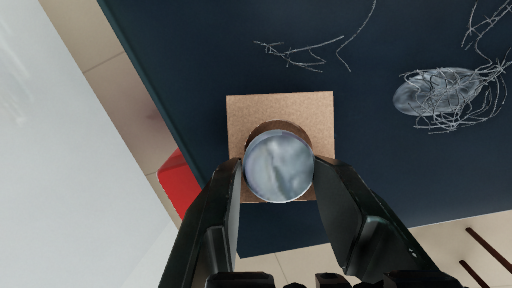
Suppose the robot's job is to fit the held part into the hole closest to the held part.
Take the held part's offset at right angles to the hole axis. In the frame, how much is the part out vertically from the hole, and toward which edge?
4 mm, toward the bottom edge
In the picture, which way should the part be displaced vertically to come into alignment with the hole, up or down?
Up
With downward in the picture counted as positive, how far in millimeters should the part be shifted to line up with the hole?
-4 mm
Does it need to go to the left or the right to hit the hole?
right
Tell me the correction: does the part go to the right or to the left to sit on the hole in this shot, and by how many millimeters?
To the right, 1 millimeter
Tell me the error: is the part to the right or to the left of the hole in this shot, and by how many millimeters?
To the left, 1 millimeter
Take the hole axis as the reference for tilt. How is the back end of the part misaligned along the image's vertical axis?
Tilted down
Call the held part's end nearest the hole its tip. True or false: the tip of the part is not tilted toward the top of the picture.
False
